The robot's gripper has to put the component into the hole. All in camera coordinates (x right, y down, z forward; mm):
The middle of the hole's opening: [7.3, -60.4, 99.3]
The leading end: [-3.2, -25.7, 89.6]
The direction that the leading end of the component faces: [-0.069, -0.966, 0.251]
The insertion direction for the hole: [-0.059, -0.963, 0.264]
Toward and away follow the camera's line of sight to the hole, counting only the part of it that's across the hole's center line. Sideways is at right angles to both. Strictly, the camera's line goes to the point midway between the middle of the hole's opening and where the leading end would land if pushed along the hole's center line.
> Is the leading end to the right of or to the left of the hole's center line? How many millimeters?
left, 13 mm

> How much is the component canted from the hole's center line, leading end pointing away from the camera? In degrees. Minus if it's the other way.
-1

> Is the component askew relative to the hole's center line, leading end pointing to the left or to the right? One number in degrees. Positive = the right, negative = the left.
0

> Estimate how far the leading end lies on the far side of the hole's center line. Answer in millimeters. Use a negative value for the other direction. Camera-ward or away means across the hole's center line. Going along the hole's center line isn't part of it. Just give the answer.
-1
